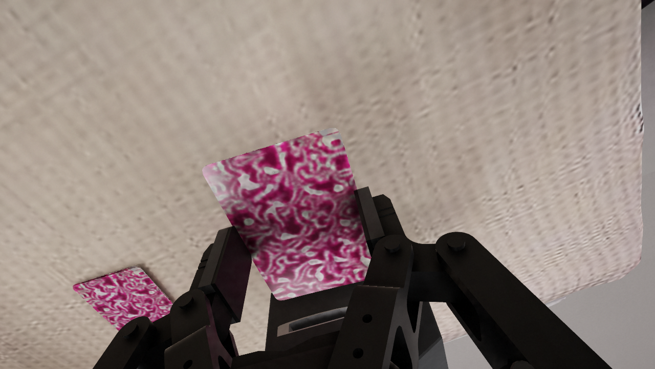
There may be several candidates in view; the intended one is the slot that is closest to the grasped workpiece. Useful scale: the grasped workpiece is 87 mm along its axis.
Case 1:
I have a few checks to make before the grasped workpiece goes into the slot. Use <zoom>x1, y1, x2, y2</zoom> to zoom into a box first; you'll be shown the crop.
<zoom>230, 89, 510, 369</zoom>
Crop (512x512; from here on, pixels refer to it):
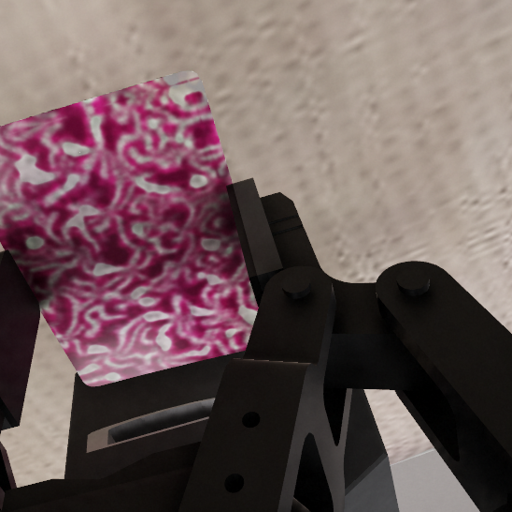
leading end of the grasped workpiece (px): (182, 365)
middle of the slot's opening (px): (208, 407)
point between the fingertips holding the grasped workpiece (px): (128, 253)
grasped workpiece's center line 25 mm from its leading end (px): (155, 305)
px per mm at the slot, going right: 3.3
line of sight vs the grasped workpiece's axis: 42°
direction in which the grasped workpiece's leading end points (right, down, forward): [0.29, 0.80, 0.53]
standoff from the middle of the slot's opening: 17.6 mm
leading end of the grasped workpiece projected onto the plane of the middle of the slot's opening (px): (198, 401)

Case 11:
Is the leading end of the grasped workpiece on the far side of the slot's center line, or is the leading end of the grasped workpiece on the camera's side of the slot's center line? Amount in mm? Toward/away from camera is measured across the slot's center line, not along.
3.4 mm to the far side

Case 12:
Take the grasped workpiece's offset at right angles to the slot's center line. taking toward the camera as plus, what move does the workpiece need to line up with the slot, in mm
+3.4 mm

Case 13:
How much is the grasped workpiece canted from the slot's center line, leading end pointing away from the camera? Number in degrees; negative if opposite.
0

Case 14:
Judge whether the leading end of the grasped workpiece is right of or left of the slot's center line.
left
